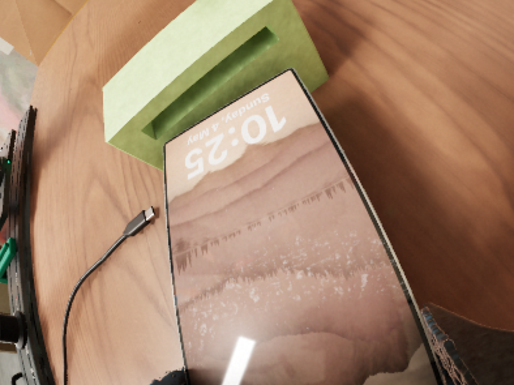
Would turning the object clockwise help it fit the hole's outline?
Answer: No.
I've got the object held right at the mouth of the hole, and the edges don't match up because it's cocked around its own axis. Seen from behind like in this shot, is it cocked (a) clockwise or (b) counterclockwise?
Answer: a
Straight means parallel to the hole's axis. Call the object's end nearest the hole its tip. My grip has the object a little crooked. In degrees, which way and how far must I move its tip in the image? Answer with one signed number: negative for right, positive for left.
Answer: 10.7°
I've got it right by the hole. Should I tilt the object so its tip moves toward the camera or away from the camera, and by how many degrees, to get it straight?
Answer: Tip toward the camera, 4.4°
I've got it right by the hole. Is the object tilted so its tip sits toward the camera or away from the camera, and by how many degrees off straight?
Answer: Tip away from the camera, 4.4°
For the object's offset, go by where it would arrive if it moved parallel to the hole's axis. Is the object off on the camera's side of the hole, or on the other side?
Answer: the other side
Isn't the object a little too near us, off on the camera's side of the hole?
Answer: No
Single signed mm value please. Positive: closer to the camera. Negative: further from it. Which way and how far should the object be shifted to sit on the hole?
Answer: 14
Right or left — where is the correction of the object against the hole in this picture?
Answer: Left
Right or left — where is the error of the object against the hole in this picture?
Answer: Right
